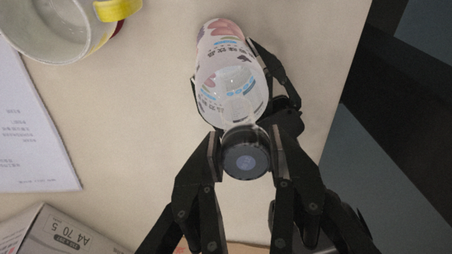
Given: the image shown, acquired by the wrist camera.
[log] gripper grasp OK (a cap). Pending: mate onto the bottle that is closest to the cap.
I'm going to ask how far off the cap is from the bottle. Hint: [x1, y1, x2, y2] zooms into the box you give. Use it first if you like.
[190, 90, 300, 200]
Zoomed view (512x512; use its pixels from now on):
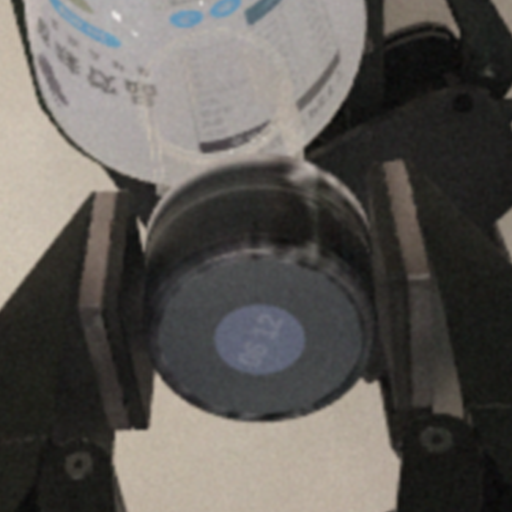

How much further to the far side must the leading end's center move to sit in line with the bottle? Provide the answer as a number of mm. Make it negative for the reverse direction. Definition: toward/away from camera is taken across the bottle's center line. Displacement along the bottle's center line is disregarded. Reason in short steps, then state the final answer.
Leading end at [257, 248], bottle at [229, 161]
Gap along the axis ≈ 27.3 mm
Pushed straight on, it lands at [230, 134]
Its miss has a component of 26.1 px to the near side
Scale that way ≈ 4.88 px/mm
Offset = 26.1 / 4.88 = 5.3 mm
So: 5.3

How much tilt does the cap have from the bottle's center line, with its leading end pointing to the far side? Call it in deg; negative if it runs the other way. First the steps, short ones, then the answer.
If it were straight, the cap would be seen about 43° from end-on
It's seen about 35° from end-on
Its rear end leans 43 - 35 = 8° to the near side, so its leading end points to the far side
So: 8

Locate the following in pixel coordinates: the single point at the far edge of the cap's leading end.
[276, 334]

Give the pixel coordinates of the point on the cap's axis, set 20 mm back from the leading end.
[260, 339]

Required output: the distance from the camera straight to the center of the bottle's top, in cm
18.8 cm

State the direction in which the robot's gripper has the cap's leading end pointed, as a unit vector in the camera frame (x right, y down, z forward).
[0.05, -0.53, 0.85]

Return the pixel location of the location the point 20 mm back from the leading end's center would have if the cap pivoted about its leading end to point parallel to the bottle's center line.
[282, 351]

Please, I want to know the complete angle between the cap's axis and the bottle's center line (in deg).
11 degrees
